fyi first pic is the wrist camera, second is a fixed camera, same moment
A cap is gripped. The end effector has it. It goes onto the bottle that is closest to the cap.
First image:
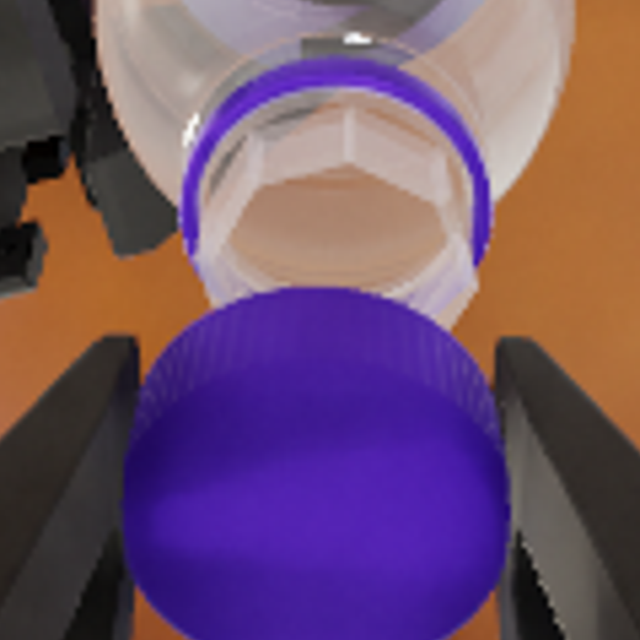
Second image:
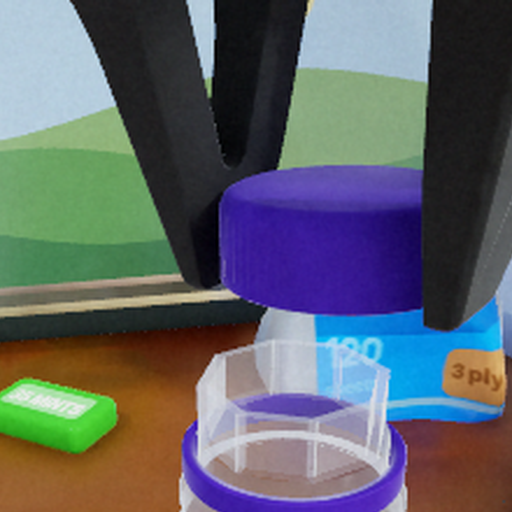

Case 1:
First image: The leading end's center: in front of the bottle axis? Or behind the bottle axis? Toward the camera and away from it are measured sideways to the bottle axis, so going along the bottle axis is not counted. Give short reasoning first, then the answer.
The first image: leading end at (315, 435), bottle at (336, 275)
The second image: leading end at (338, 277), bottle at (293, 376)
Let g be the gap along the axis, d the offset away from the first image's camera, and s the offset to the right in the first image
s ≈ -1.7 mm
In the first image it looks 12.7 mm out along the axis: 0.54 g + 0.84 d + 0.01 s = 12.7
In the second image it looks 12.7 mm out along the axis: 0.9 g + 0.4 d + 0.19 s = 12.7
Solving: g = 10.8 mm, d = 8.2 mm
=> Behind
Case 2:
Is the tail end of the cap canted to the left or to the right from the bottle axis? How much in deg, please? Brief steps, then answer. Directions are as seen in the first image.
Leading end at (315, 435)
10 mm back along its center line: (315, 528)
If it were straight, that would be at (313, 523)
The difference has a component of 1.1 px to the right
At about 13.4 px/mm, that's 1.1 / 13.4 = 0.1 mm
Its tail end leans asin(0.1 / 10) = 1° that way, so its leading end points to the left
=> 1° right
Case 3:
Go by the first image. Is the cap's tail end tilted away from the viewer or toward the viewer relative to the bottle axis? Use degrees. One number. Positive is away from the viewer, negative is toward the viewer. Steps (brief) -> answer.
If it were straight, the cap would be seen about 39° from end-on
It's seen about 41° from end-on
Its tail end leans 41 - 39 = 2° away from the viewer, so its leading end points toward the viewer
=> 2
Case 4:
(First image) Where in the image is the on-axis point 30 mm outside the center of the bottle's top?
(338, 525)
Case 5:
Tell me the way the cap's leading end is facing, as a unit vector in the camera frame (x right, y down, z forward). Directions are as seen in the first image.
[0.02, -0.42, 0.91]
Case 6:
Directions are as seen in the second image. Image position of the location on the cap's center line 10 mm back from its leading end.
(343, 197)
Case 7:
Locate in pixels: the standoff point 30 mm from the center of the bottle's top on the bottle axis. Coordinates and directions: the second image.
(302, 134)
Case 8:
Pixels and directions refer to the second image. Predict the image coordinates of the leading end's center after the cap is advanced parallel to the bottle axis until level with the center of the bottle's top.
(333, 356)
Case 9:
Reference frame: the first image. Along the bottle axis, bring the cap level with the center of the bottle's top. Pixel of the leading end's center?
(316, 353)
